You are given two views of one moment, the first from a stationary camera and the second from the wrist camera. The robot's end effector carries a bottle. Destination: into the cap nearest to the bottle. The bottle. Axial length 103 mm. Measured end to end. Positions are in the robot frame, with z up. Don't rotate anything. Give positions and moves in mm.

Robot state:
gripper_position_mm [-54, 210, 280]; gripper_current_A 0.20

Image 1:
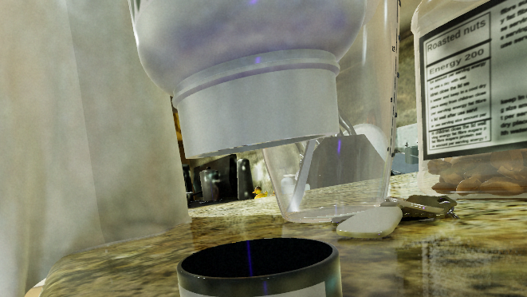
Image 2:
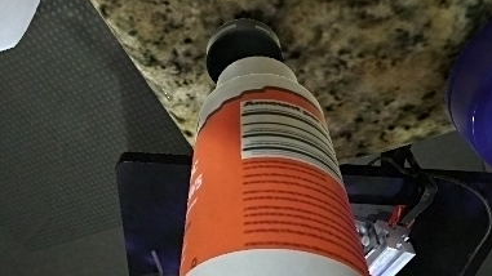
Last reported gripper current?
0.20 A
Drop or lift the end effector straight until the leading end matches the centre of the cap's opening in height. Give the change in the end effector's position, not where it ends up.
[0, 0, -26]
